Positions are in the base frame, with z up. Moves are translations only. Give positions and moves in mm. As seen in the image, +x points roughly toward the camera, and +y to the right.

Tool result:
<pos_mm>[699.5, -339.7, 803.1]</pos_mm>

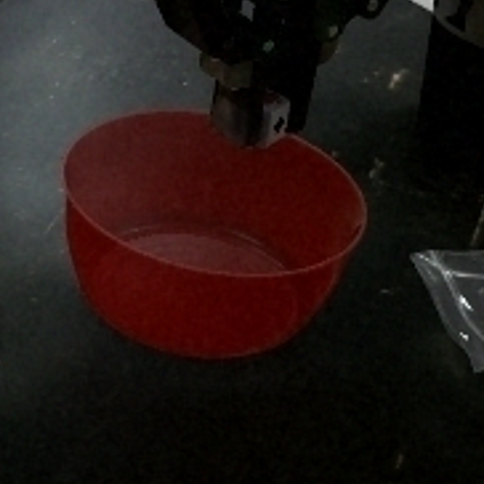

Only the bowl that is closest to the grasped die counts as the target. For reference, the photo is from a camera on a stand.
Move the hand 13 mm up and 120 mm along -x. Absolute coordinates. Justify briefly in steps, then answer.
Now at [699.5, -339.7, 803.1]
Move by [-120.0, 0.0, 13.0]
x: 699.5 - 120.0 = 579.5
y: -339.7 + 0.0 = -339.7
z: 803.1 + 13.0 = 816.1
So: [579.5, -339.7, 816.1]
